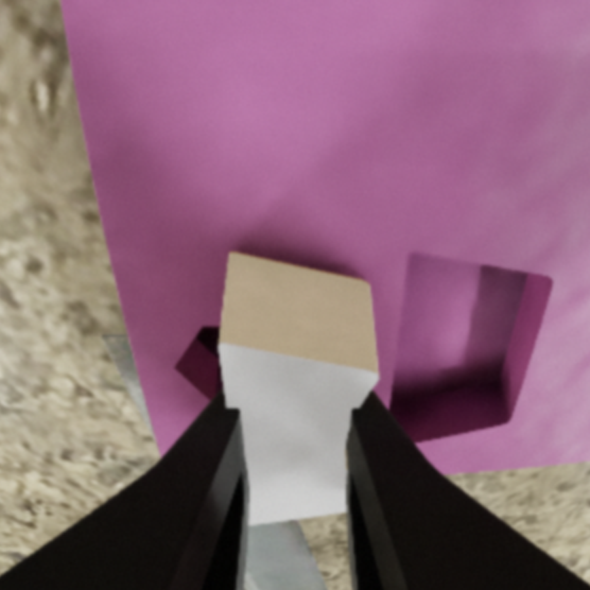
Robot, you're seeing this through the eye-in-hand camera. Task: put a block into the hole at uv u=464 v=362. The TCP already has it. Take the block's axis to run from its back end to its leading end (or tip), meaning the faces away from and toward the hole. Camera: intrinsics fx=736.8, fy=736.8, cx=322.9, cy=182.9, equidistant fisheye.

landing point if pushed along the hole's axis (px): (302, 357)
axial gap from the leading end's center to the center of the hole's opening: 1.0 mm
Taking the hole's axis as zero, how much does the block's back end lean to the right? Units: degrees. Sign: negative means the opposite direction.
-1
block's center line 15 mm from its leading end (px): (302, 435)
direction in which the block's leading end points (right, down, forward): [-0.02, -0.58, 0.82]
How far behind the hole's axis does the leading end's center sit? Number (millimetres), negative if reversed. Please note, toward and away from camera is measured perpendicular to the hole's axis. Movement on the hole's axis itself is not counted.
-6.8
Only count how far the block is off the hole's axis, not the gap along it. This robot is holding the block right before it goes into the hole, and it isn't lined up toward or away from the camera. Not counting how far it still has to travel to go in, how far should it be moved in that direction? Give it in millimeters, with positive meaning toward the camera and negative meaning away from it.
-6.8 mm
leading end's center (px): (302, 361)
